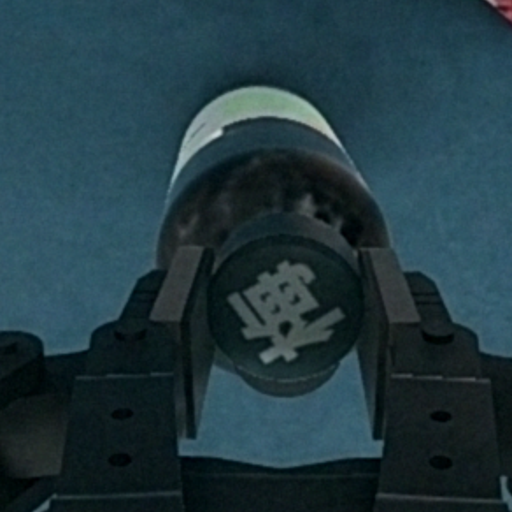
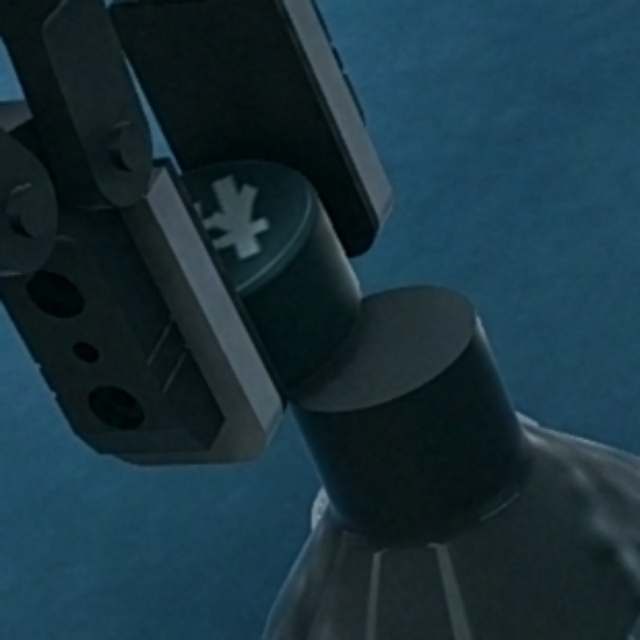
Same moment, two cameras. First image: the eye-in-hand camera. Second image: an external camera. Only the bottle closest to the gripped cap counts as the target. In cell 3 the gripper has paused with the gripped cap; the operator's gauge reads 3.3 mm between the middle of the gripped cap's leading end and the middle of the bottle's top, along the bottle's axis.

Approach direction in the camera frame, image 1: [-0.09, -0.23, 0.97]
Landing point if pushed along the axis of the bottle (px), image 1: (285,276)
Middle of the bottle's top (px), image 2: (376,347)
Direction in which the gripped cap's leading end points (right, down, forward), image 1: [0.00, -0.25, 0.97]
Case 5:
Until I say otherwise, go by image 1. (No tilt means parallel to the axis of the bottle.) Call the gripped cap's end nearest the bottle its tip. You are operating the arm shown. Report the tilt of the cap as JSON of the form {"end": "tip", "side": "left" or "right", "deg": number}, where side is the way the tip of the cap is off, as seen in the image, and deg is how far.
{"end": "tip", "side": "right", "deg": 5}
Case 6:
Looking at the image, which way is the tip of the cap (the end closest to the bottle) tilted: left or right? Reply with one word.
right
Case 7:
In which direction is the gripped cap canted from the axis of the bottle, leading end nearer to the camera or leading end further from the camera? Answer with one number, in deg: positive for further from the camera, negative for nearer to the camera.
0
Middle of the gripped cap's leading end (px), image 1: (286,282)
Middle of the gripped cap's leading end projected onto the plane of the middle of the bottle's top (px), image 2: (250,357)
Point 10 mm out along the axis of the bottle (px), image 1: (290,371)
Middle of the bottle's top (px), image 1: (287,348)
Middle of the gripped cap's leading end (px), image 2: (240,335)
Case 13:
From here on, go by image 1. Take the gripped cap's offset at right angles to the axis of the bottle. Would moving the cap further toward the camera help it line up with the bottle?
No
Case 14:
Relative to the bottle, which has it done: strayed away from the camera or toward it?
toward
